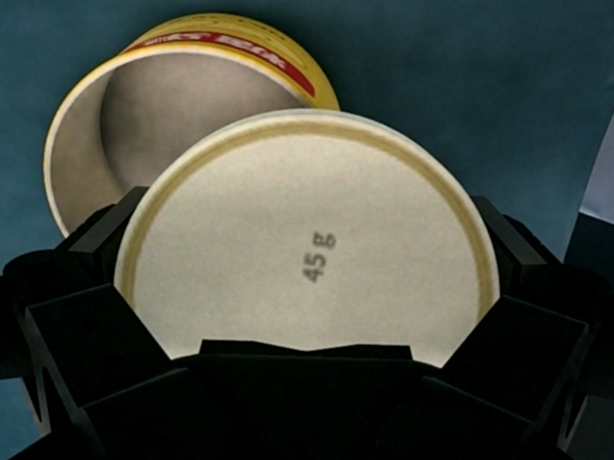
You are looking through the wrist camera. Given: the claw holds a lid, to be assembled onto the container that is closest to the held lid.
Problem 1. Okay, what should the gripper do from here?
Tilt the lid's tail end 14° away from the camera, pivoting on its leading end. Shift the lid 28.5 mm left and 3.5 mm towards the camera. Then push it straight on.

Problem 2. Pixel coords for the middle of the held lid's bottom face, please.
(306,288)

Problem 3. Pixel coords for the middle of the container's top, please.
(195,195)

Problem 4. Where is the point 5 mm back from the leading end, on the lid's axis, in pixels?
(305,298)

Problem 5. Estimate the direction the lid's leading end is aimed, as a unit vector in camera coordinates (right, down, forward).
[0.01, -0.20, 0.98]

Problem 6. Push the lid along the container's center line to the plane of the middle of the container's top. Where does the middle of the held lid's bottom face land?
(309,235)

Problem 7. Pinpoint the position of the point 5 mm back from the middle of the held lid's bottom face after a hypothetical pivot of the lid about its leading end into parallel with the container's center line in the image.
(305,303)
